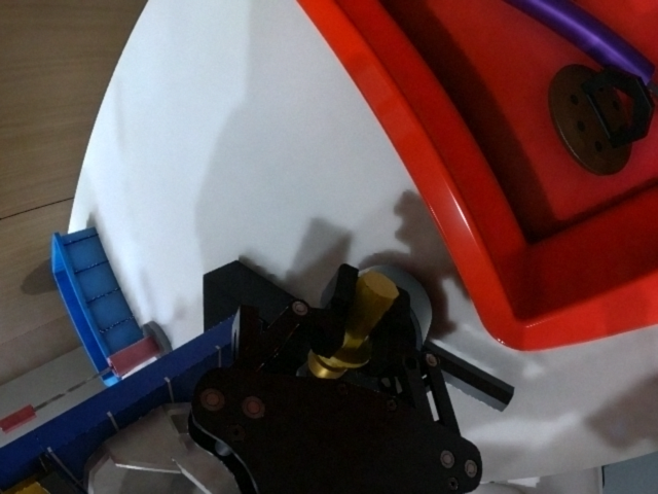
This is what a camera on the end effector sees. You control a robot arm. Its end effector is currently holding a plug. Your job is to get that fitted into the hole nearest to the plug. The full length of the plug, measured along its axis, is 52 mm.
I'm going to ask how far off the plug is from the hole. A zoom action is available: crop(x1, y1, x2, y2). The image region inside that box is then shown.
crop(230, 250, 440, 460)
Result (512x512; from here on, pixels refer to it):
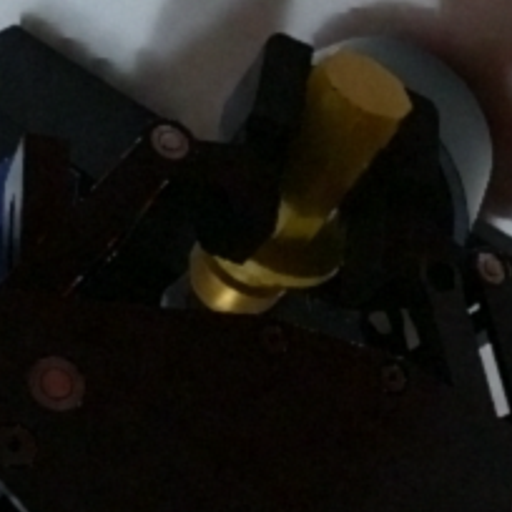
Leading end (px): (226, 285)
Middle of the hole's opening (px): (242, 314)
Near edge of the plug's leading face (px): (216, 315)
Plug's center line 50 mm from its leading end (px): (361, 92)
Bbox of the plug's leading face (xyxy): [187, 252, 265, 320]
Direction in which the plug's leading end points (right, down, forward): [-0.42, 0.78, 0.46]
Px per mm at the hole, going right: 5.2
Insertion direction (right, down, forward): [-0.21, 0.86, 0.47]
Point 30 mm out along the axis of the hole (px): (279, 205)
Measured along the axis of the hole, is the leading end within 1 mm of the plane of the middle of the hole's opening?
No
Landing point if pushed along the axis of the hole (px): (218, 310)
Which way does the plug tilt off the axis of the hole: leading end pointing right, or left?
Left
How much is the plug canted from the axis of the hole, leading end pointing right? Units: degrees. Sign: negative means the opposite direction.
-13
